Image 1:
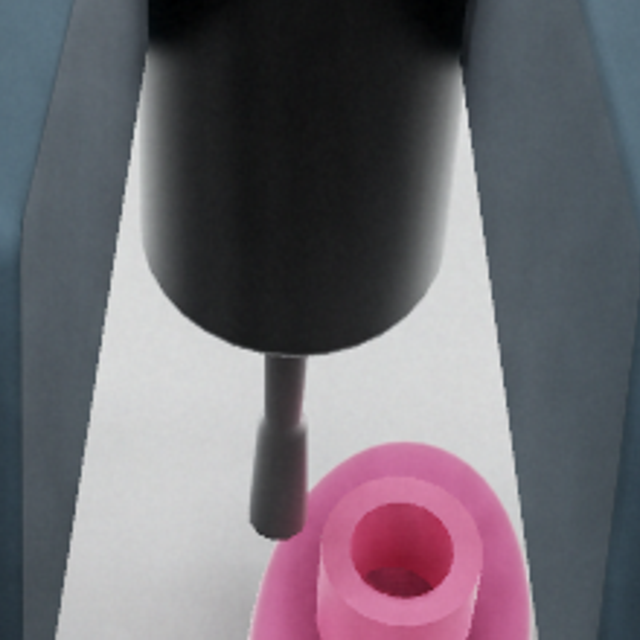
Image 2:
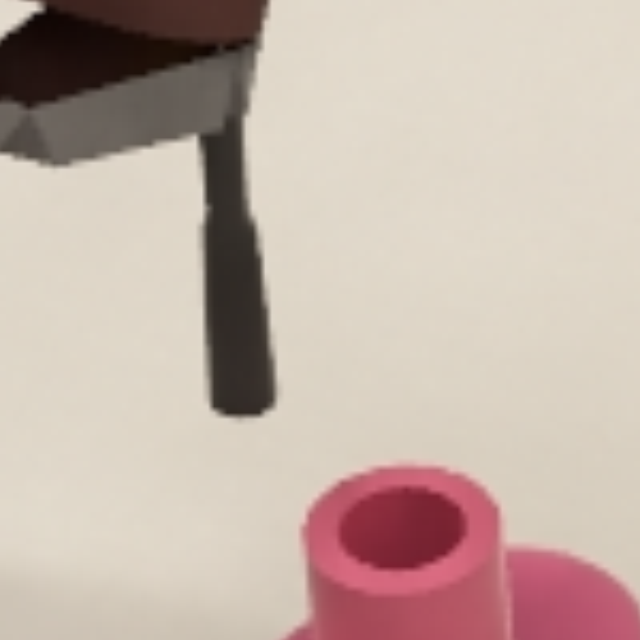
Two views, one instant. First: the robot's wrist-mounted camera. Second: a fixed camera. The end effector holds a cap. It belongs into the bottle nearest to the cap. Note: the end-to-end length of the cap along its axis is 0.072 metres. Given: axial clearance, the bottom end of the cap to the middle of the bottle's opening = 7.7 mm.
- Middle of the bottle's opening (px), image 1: [401, 549]
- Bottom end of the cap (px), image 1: [277, 513]
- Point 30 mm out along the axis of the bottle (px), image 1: [432, 326]
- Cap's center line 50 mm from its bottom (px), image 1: [302, 38]
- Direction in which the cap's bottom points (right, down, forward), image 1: [0.01, 0.64, 0.77]
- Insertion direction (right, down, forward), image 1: [0.01, 0.62, 0.78]
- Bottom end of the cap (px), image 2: [243, 396]
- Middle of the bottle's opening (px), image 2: [401, 528]
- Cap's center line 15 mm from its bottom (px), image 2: [225, 183]
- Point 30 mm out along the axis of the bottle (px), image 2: [361, 106]
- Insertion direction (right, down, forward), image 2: [0.10, 0.78, 0.62]
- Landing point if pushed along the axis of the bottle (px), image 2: [254, 502]
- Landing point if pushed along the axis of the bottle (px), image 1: [275, 563]

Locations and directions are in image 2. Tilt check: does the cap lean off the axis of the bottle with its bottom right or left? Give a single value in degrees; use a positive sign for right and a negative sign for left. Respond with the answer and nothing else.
-1

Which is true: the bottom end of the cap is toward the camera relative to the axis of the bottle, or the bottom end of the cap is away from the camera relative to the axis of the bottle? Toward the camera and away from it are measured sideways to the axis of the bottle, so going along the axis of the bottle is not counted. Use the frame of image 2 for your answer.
Away

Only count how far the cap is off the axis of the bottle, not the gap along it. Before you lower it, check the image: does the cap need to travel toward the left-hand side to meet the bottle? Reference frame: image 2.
No

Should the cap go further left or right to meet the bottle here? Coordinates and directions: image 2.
right
